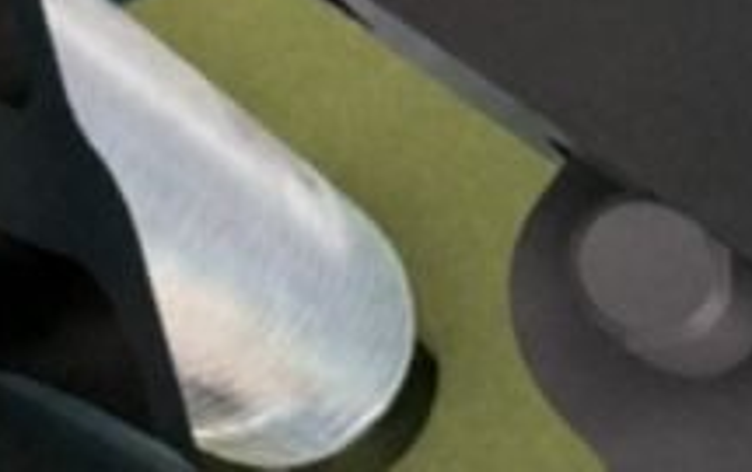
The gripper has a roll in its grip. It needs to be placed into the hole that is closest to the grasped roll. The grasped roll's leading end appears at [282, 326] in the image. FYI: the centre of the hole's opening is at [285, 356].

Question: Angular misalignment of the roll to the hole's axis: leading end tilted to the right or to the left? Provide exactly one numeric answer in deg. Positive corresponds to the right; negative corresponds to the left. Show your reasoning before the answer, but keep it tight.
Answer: Leading end at [282, 326]
20 mm back along its center line: [215, 285]
If it were straight, that would be at [254, 263]
The difference has a component of 44.3 px to the left
At about 8.46 px/mm, that's 44.3 / 8.46 = 5.2 mm
Its rear end leans asin(5.2 / 20) = 15° that way, so its leading end points to the right
Answer: +15

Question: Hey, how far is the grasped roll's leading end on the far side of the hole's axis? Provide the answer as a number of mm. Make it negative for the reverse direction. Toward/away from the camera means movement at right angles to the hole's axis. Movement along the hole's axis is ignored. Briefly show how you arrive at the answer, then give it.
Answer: Leading end at [282, 326], hole at [285, 356]
Gap along the axis ≈ 5.8 mm
Pushed straight in, it lands at [290, 342]
Its miss has a component of 10.3 px further from the camera
Scale that way ≈ 7.75 px/mm
Offset = 10.3 / 7.75 = 1.3 mm
Answer: +1.3

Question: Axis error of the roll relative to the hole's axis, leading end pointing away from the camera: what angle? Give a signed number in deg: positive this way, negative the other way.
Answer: +1
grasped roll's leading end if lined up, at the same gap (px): [277, 339]
